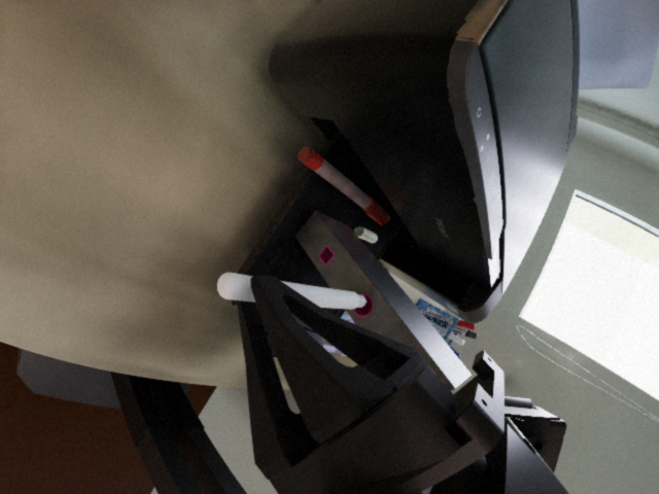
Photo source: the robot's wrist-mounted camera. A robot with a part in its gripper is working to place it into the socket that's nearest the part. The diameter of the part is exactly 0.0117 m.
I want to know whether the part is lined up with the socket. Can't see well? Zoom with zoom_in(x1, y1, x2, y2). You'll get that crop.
zoom_in(290, 260, 400, 370)
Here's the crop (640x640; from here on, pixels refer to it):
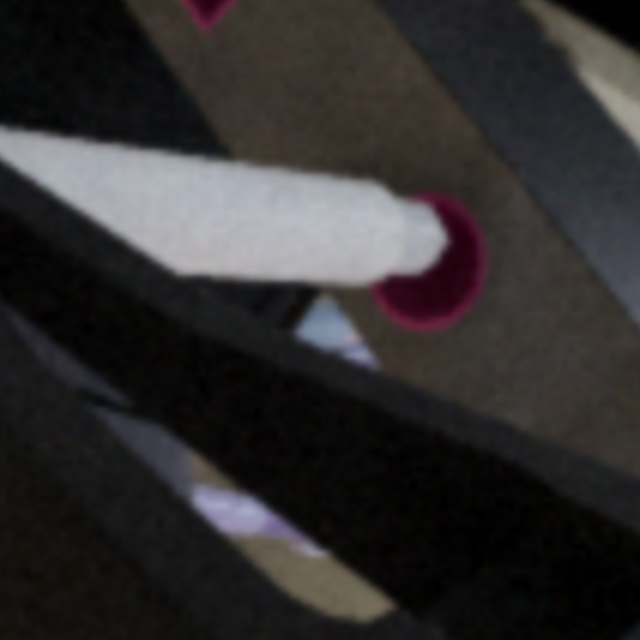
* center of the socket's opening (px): (425, 261)
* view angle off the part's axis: 30.9°
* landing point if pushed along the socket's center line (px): (446, 240)
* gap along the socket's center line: 0.9 mm
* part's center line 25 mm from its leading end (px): (325, 229)
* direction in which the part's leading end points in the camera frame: [0.61, 0.19, 0.77]
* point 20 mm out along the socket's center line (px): (333, 253)
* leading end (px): (442, 240)

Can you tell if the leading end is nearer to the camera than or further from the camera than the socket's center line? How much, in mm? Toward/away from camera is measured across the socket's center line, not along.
2.6 mm nearer

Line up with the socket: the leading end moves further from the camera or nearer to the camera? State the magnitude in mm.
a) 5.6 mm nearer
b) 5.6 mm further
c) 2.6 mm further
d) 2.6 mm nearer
c

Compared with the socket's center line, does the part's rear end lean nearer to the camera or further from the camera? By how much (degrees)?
0.2° nearer
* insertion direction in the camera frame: [0.61, 0.20, 0.77]
